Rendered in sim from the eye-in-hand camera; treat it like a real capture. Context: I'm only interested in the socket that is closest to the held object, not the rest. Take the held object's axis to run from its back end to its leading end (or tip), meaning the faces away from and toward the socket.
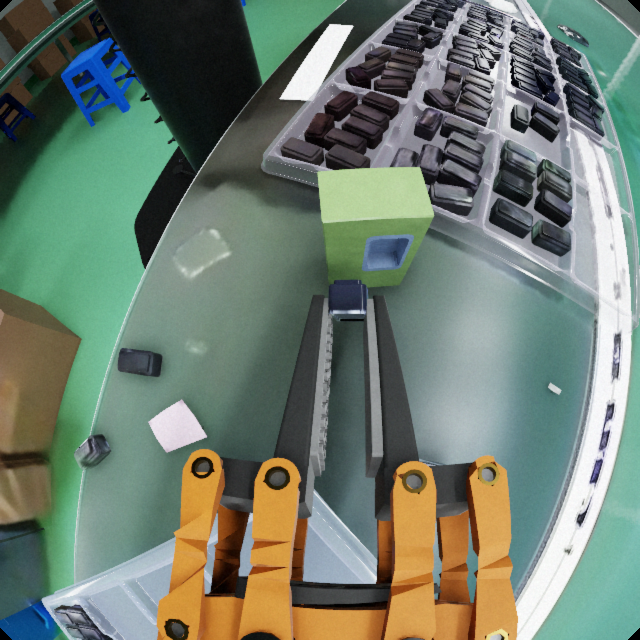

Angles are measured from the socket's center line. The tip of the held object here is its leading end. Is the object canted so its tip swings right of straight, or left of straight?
Right
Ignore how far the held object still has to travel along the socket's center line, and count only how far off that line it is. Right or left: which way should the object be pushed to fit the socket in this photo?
It should be pushed to the right.
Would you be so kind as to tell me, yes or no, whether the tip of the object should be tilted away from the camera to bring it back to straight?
Yes
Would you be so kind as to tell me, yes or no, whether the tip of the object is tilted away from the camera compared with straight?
No
